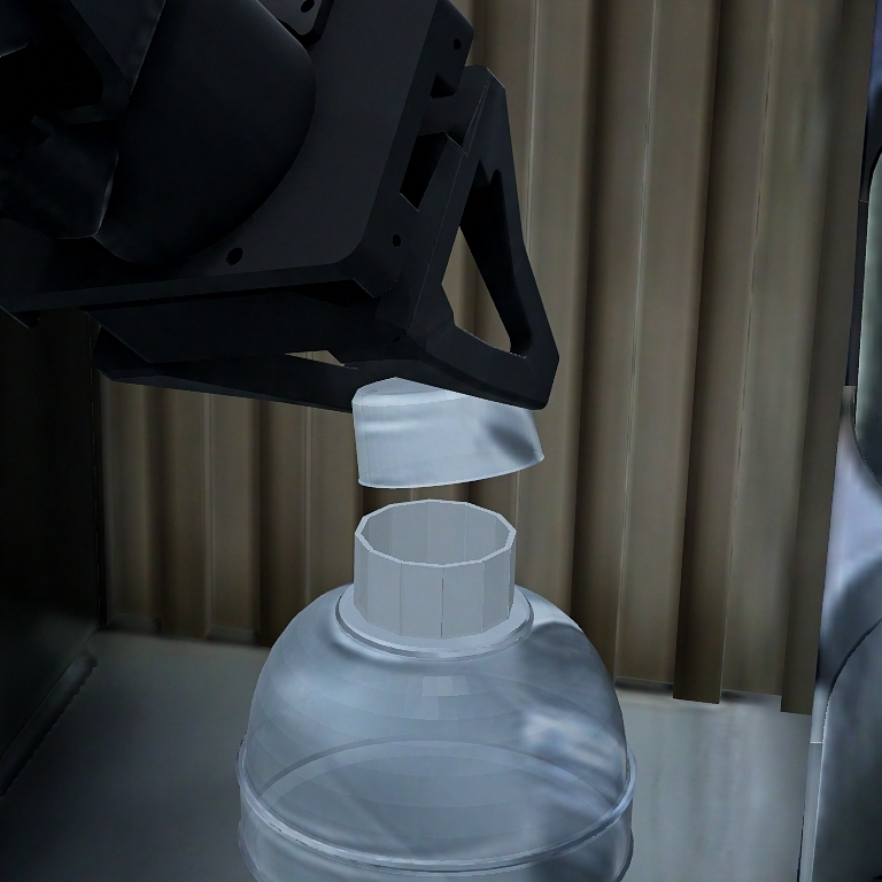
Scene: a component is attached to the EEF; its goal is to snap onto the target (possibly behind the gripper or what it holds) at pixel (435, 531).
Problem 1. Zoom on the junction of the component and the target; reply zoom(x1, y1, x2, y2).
zoom(240, 330, 560, 650)
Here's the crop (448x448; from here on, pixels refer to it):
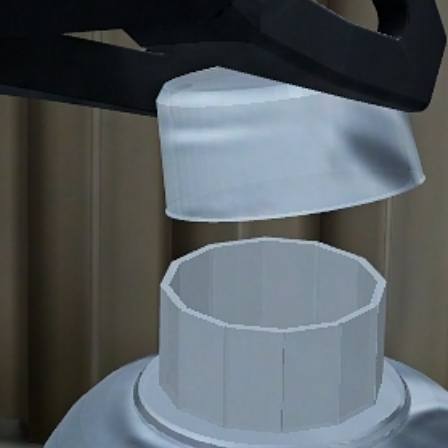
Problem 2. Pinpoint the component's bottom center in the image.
x=295, y=193
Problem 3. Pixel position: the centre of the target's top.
x=273, y=282
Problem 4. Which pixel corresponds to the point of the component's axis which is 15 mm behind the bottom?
x=283, y=103
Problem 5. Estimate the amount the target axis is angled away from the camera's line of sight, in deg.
65°
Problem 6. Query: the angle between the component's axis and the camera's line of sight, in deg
81°
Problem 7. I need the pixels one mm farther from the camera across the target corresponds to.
2.6
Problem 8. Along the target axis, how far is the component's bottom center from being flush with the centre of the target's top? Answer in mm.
10.2 mm
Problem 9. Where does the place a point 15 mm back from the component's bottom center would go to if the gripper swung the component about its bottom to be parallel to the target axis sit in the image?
x=297, y=108
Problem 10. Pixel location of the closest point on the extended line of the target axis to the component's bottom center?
x=274, y=224
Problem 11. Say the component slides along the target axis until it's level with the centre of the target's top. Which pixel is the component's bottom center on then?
x=293, y=250
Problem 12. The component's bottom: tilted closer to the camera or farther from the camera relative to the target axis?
closer
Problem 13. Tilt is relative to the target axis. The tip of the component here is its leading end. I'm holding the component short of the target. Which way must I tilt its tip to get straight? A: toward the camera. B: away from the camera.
B
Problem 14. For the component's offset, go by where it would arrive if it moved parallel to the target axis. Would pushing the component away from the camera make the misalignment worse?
Yes
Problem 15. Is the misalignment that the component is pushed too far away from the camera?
Yes
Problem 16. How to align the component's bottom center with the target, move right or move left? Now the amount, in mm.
left, 3.2 mm
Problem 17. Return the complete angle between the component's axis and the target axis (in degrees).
16°
